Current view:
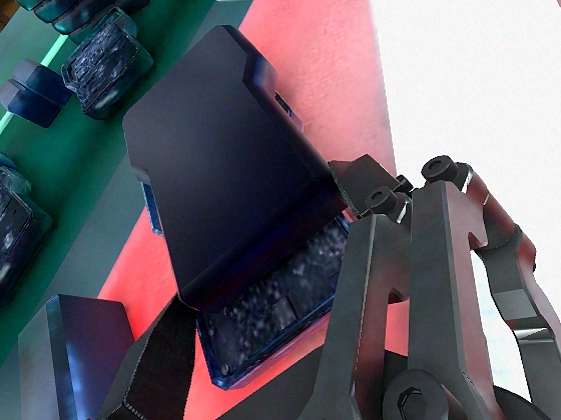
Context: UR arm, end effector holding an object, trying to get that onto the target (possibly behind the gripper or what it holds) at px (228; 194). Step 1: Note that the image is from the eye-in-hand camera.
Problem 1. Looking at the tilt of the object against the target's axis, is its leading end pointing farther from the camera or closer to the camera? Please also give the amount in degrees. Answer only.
Closer, 1°
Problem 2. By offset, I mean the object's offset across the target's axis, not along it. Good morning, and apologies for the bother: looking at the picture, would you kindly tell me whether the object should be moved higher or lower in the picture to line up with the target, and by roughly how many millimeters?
Lower, by 18.8 mm
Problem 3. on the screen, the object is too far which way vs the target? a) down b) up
b
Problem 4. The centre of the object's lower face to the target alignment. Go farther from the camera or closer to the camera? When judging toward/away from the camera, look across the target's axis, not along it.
Closer
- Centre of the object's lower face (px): (225, 151)
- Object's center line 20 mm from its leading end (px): (201, 134)
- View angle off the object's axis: 48°
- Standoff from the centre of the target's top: 1.9 mm
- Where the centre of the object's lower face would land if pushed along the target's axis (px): (227, 152)
